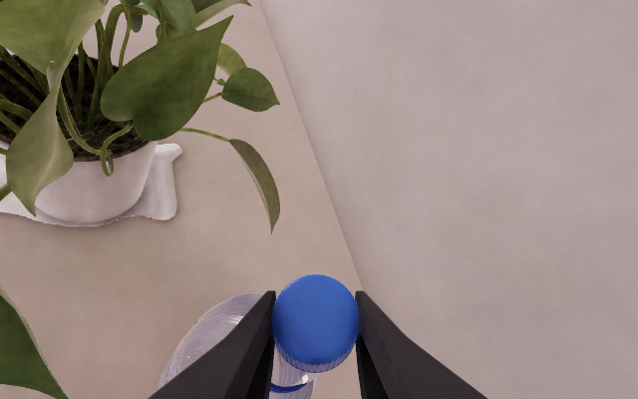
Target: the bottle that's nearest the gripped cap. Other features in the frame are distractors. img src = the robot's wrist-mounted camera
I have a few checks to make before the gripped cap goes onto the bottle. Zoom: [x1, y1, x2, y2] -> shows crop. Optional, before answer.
[210, 199, 410, 399]
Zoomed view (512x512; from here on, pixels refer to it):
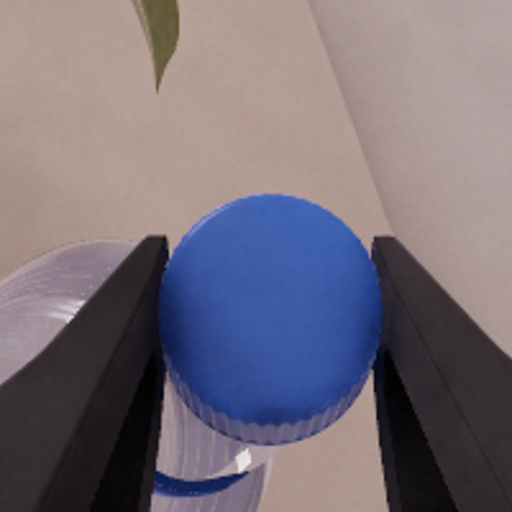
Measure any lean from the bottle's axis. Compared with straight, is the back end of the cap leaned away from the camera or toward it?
Toward the camera
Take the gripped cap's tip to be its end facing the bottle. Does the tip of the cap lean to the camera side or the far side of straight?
It leans to the far side, by 23°.
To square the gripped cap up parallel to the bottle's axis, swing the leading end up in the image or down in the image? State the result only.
Up
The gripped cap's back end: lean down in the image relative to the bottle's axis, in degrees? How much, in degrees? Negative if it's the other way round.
-12
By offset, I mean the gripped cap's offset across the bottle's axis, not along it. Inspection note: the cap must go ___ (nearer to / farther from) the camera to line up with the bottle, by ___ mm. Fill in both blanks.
Nearer to, 4.1 mm
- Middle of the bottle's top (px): [226, 369]
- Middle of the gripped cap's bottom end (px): [269, 324]
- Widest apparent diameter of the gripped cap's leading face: 225 px
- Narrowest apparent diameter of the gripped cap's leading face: 214 px
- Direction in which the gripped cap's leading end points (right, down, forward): [-0.03, 0.60, 0.80]
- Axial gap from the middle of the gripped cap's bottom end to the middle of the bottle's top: 8.6 mm
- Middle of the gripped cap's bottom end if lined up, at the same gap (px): [252, 358]
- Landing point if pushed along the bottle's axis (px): [242, 337]
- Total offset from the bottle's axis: 5.1 mm
